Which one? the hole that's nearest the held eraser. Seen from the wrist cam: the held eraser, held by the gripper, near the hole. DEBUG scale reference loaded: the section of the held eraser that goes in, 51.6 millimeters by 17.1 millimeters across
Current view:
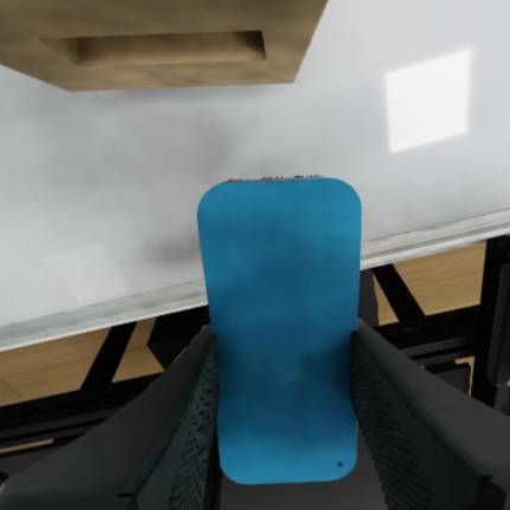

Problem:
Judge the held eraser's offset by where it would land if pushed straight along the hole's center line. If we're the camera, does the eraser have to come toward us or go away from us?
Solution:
toward us
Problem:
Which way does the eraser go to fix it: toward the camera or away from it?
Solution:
Toward the camera, 5 mm.
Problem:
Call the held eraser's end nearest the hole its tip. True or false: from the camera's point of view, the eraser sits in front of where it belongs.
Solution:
False
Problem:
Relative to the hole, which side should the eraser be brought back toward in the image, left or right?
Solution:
Left
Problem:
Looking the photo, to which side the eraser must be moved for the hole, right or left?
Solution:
Left
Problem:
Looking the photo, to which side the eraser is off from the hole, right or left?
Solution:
Right
